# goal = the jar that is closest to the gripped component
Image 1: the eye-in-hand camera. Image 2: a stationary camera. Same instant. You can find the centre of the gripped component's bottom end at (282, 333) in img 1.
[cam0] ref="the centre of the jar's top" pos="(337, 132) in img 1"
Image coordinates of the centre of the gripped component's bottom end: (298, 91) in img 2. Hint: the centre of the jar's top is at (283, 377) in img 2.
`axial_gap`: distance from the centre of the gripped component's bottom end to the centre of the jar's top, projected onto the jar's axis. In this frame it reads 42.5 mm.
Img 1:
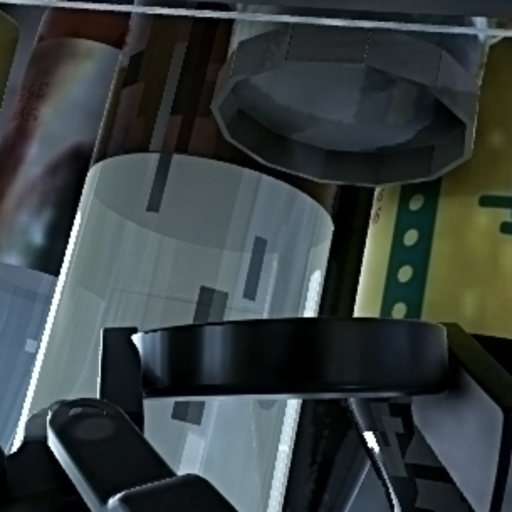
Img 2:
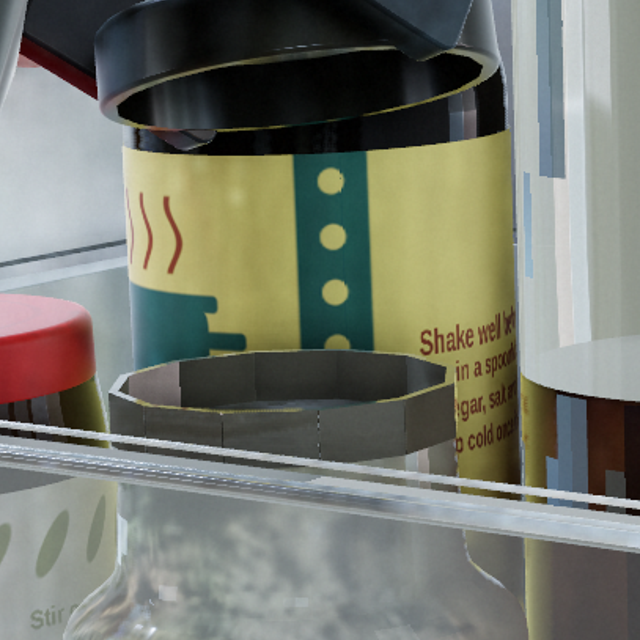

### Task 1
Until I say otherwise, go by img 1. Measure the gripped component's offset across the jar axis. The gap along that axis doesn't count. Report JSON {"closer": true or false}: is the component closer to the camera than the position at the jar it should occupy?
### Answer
{"closer": false}
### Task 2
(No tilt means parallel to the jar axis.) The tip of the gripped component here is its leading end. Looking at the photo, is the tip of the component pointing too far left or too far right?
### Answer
It's pointing too far left.
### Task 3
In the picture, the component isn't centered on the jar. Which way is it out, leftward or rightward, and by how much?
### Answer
Leftward, 2.4 mm
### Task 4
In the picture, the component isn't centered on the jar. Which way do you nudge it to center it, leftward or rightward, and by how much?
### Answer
Rightward, 2.4 mm
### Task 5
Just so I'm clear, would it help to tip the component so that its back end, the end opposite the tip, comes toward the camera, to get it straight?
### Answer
Yes
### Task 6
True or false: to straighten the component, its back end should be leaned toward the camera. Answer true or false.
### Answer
true
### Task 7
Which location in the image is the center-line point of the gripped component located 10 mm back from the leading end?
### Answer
(285, 386)
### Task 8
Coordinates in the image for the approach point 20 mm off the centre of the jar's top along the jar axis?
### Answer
(319, 223)
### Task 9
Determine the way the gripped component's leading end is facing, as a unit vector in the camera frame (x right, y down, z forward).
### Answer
[-0.02, -0.98, 0.18]
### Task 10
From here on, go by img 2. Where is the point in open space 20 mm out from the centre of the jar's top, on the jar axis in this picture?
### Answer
(279, 244)
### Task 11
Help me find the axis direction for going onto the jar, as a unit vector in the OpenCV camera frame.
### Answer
[0.05, 0.98, 0.17]
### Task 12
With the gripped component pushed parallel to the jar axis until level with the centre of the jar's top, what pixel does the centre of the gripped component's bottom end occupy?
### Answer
(308, 376)
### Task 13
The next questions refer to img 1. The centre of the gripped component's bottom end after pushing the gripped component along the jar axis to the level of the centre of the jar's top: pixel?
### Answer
(324, 136)
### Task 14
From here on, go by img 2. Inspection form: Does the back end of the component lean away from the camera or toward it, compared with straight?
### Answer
The back end leans 16° away from the camera.
